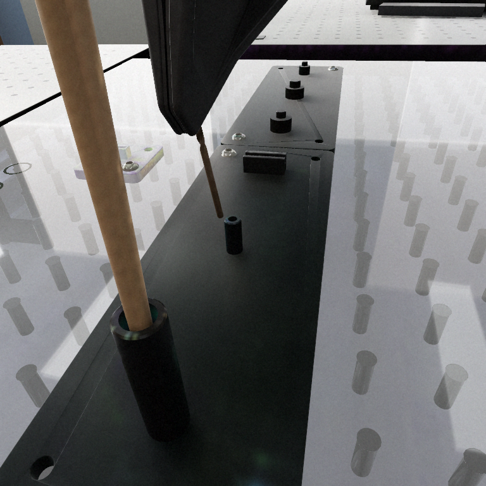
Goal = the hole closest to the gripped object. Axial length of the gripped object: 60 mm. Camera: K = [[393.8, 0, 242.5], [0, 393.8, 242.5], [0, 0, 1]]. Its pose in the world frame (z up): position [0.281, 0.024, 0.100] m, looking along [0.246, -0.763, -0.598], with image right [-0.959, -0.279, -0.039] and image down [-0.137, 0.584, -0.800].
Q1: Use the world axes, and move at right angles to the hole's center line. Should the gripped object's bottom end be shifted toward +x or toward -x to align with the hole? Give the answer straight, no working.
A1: -x
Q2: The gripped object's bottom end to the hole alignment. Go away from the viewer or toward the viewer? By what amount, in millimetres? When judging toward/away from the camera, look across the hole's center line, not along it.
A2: 1.7 mm away
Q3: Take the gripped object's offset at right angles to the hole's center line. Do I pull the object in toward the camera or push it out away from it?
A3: Push it out away from the camera, 1.7 mm.
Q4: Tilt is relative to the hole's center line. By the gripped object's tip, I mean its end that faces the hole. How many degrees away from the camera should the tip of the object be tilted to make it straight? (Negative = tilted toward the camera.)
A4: -9°
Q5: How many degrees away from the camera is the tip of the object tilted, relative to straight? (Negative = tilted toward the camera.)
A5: 9°
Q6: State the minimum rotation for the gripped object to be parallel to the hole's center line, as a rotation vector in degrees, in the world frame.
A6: [11, -3, 0]
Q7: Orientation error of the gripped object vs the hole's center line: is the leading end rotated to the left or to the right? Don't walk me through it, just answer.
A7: Right
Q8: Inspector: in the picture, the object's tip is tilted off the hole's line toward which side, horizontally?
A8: Right
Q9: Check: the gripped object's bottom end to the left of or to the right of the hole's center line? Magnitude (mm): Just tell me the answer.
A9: 4.3 mm left
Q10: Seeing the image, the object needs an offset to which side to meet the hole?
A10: The right
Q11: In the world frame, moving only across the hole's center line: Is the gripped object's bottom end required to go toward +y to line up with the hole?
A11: No
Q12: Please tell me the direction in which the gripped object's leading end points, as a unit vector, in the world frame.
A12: [-0.05, -0.19, -0.98]
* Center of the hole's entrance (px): (232, 218)
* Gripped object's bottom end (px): (220, 216)
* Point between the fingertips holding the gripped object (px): (178, 122)
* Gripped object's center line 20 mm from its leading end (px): (209, 172)
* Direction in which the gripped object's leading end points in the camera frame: [0.14, 0.68, 0.72]
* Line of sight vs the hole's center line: 57°
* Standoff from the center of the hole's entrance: 2.5 mm
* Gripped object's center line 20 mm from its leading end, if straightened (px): (216, 166)
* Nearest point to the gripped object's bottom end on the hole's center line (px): (232, 213)
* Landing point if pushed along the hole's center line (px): (221, 222)
